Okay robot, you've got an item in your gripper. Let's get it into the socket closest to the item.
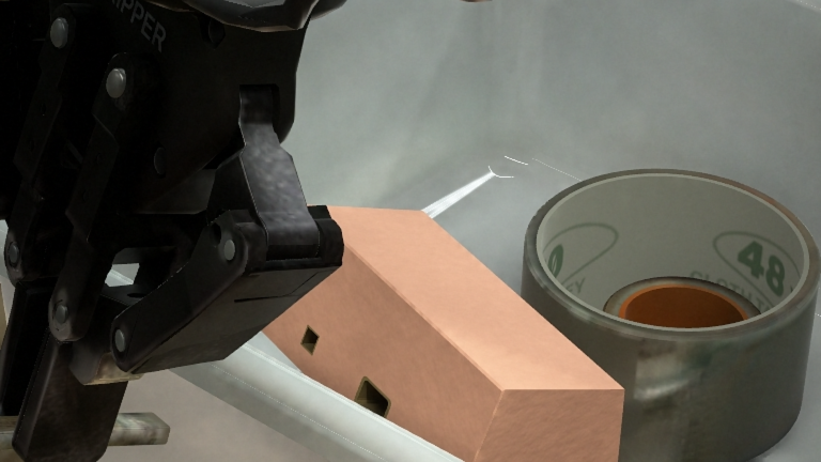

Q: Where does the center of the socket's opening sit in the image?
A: (372, 402)
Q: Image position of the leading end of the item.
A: (159, 428)
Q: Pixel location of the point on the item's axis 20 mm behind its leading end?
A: (90, 430)
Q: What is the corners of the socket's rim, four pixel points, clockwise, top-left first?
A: (365, 378), (389, 402), (379, 426), (355, 402)
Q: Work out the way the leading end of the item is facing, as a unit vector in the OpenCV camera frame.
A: [0.77, 0.02, 0.64]
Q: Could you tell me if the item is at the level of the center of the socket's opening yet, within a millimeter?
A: no
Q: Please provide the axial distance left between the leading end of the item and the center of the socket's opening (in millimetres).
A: 61.2
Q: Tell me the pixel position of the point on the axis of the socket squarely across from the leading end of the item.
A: (176, 403)
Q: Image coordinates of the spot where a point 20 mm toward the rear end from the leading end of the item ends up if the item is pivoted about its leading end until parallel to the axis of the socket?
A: (90, 429)
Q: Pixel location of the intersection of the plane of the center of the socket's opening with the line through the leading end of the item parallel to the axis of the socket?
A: (355, 425)
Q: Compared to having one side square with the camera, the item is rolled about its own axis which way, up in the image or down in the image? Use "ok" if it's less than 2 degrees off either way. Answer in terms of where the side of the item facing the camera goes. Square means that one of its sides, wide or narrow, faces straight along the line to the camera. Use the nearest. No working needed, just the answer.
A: down
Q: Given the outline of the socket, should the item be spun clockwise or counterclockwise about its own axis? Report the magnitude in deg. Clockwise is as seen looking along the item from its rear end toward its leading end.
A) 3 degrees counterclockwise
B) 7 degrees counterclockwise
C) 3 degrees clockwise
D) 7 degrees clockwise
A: D
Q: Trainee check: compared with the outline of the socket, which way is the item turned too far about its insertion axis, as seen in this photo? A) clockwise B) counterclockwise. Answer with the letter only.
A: B
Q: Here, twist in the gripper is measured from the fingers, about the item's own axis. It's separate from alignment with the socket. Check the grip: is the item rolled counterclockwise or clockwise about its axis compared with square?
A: counterclockwise
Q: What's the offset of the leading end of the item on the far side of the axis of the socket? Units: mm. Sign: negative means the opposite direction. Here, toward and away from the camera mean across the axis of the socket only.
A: 6.9
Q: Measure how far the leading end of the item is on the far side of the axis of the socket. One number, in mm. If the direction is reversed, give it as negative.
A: 6.9
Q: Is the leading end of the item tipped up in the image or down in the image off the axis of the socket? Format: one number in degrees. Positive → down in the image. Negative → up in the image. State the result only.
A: -1
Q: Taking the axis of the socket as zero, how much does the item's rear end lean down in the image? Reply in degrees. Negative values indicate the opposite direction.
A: 1
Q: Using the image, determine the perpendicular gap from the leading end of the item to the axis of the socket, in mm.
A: 9.1
